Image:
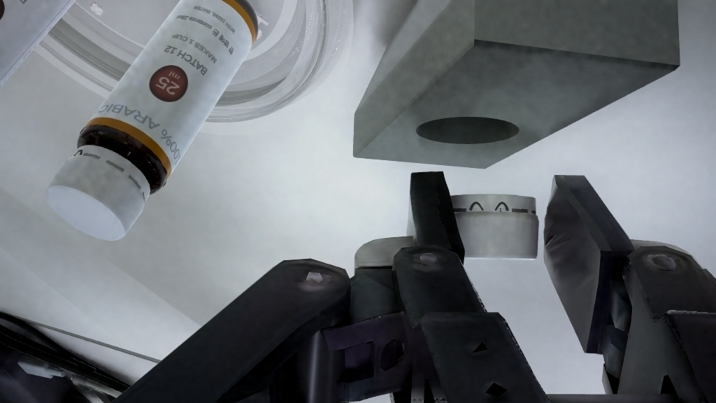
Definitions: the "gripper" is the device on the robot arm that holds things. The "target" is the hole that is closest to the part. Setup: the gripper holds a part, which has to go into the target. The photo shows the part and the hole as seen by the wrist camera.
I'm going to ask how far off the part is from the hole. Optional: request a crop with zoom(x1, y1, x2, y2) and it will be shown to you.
zoom(360, 20, 630, 290)
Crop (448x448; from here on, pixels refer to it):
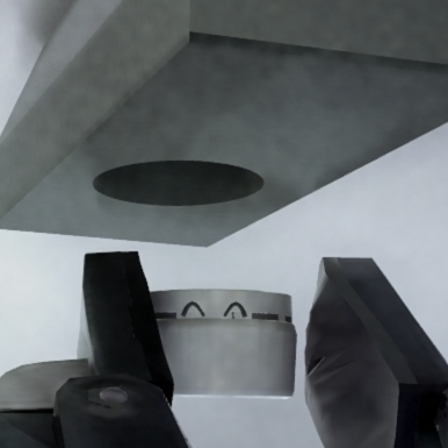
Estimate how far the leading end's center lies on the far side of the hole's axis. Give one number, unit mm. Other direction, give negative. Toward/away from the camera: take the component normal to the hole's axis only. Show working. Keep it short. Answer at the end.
Leading end at (212, 295), hole at (177, 184)
Gap along the axis ≈ 15.5 mm
Pushed straight in, it lands at (212, 183)
Its miss has a component of 1.2 px toward the camera
Scale that way ≈ 1.96 px/mm
Offset = 1.2 / 1.96 = 0.6 mm
Answer: -0.6
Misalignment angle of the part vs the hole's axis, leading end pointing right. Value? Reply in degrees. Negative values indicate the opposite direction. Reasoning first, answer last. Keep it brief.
Leading end at (212, 295)
10 mm back along its center line: (211, 370)
If it were straight, that would be at (212, 369)
The difference has a component of 0.1 px left
At about 7.63 px/mm, that's 0.1 / 7.63 = 0.0 mm
Its back end leans asin(0.0 / 10) = 0° that way
Answer: 0
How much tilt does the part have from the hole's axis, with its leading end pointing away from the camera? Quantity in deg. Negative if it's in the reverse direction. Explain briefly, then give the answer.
Leading end at (212, 295)
10 mm back along its center line: (211, 370)
If it were straight, that would be at (212, 369)
The difference has a component of 1.0 px away from the camera
At about 0.96 px/mm, that's 1.0 / 0.96 = 1.0 mm
Its back end leans asin(1.0 / 10) = 6° that way, so its leading end points toward the camera
Answer: -6
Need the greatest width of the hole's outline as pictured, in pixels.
171 px
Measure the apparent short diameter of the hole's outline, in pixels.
45 px
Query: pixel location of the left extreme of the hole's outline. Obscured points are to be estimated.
(92, 185)
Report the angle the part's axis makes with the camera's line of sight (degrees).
85°
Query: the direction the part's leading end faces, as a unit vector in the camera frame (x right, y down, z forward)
[0.02, -1.00, 0.07]
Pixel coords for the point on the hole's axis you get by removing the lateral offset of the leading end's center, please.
(176, 295)
